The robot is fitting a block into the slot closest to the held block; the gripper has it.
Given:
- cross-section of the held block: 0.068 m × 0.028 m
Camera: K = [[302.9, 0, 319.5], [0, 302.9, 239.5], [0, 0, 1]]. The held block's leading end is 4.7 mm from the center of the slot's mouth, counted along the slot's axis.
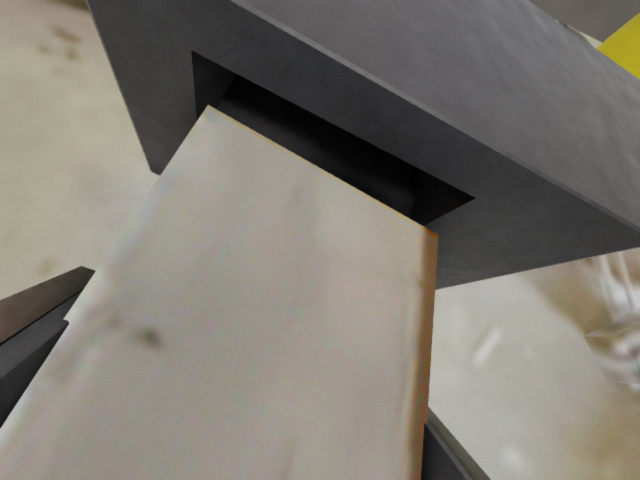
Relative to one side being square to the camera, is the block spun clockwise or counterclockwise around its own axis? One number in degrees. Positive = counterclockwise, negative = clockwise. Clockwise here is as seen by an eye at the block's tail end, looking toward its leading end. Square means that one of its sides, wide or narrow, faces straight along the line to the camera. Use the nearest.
-16

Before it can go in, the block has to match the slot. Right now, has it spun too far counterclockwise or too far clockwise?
clockwise

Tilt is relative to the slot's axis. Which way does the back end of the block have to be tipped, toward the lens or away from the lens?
Away from the lens

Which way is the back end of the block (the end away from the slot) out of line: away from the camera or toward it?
Toward it

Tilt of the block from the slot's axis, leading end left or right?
Left

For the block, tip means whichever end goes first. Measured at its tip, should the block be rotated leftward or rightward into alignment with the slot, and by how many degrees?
Rightward, 2°

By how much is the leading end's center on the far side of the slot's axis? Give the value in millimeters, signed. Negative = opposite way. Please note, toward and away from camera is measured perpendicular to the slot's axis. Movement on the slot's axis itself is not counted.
12.2

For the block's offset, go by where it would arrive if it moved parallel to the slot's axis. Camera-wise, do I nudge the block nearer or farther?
nearer
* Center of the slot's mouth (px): [325, 165]
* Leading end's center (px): [314, 203]
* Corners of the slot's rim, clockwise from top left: [191, 50], [475, 198], [405, 235], [198, 138]
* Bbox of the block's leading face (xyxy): [194, 104, 438, 262]
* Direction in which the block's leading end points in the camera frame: [0.24, -0.84, 0.49]
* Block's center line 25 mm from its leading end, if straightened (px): [284, 282]
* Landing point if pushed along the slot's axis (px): [319, 189]
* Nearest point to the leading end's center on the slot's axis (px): [320, 180]
